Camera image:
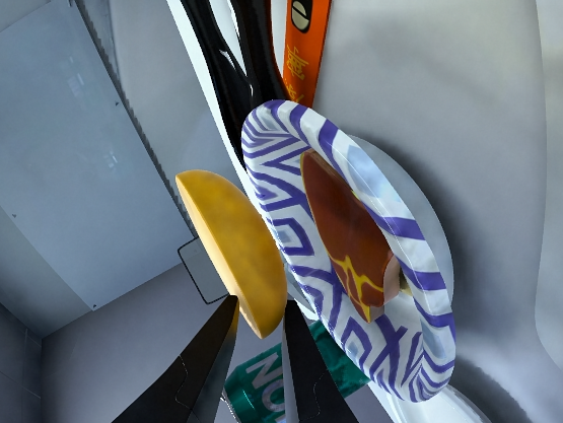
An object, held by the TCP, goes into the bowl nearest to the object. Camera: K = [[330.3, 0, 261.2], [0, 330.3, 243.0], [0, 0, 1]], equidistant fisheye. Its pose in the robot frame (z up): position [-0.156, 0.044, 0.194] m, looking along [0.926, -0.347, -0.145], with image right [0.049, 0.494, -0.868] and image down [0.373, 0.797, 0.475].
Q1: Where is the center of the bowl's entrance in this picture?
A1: (324, 267)
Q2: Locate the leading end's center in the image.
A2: (265, 234)
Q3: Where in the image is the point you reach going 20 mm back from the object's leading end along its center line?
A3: (221, 257)
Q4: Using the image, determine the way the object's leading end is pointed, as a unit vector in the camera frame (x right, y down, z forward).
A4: [0.86, -0.46, 0.21]
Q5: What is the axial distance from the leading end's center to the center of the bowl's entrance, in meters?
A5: 0.0185 m
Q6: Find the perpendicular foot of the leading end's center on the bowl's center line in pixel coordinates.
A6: (289, 287)
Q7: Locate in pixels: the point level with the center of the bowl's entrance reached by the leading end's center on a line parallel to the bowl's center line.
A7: (303, 213)
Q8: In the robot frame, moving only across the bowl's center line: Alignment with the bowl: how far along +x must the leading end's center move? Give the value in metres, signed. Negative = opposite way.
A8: 0.0194
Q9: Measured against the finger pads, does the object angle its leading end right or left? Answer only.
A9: right
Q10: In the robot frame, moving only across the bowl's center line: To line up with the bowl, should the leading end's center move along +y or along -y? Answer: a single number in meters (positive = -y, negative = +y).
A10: -0.0198
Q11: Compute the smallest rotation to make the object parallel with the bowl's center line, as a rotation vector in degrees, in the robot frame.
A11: [1, 4, 0]
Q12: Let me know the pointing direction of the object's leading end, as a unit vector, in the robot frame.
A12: [0.06, -0.01, -1.00]
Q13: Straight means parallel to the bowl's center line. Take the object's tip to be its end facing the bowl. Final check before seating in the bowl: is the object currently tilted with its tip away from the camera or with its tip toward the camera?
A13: It is tilted with its tip 4° away from the camera.
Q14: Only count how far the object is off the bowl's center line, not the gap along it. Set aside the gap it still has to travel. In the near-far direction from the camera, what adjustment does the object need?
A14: Move it farther from the camera.
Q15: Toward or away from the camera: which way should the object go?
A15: Away from the camera
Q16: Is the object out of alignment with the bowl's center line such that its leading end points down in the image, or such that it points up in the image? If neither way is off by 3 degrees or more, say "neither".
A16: neither
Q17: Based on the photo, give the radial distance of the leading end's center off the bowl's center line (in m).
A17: 0.0278 m
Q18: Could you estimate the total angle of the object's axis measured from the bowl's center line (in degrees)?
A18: 4 degrees
